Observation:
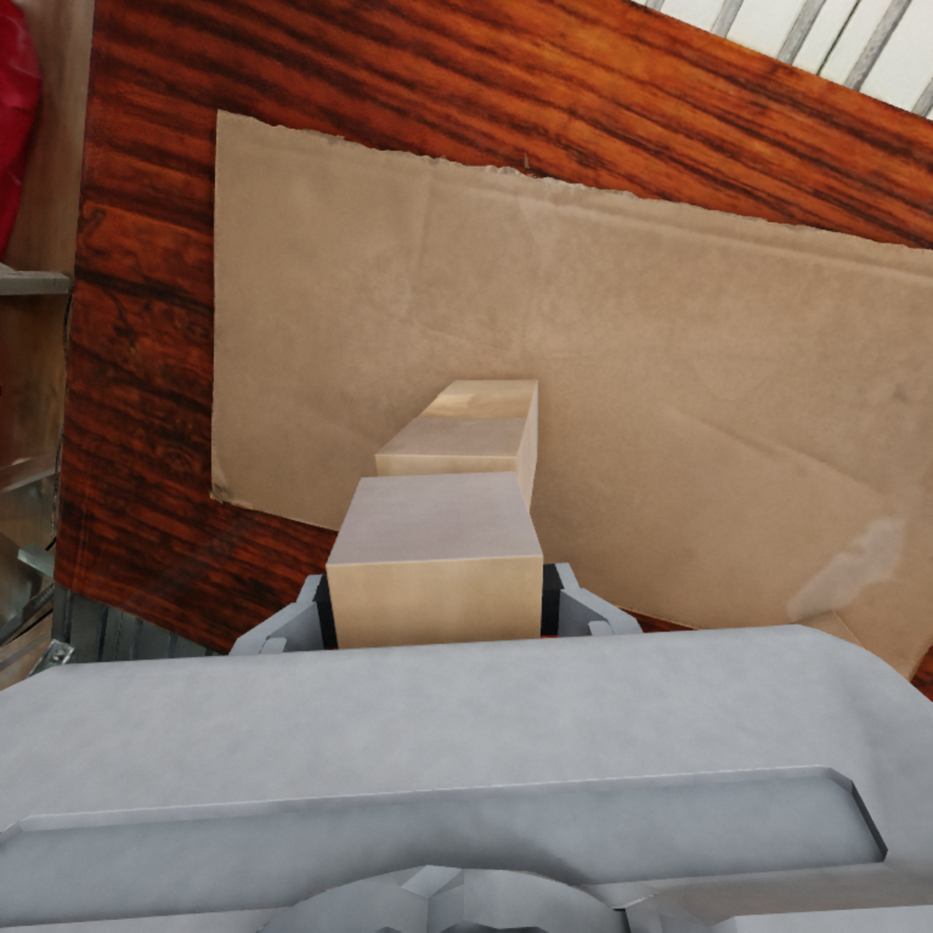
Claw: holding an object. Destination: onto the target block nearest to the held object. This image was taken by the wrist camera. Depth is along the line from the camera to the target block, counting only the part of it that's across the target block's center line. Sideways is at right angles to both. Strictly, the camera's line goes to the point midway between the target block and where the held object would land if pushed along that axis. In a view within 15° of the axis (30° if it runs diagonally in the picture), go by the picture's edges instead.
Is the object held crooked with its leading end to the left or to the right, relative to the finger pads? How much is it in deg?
0.9° right

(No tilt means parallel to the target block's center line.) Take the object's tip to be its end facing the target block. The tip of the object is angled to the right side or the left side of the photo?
It is angled to the left side.

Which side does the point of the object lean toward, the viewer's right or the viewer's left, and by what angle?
The viewer's left, 11.8°

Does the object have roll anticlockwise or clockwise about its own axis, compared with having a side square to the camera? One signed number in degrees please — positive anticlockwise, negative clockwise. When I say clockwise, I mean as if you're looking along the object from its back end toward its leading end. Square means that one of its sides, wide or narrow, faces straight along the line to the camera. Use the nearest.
3.7

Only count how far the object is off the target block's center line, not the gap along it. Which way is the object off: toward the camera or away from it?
Away from the camera, 4 mm.
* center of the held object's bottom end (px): (441, 543)
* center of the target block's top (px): (448, 525)
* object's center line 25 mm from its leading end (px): (440, 580)
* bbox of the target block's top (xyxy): [373, 453, 519, 593]
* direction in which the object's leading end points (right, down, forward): [-0.03, -0.38, 0.93]
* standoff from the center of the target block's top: 9 mm
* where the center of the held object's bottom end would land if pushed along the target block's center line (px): (446, 532)
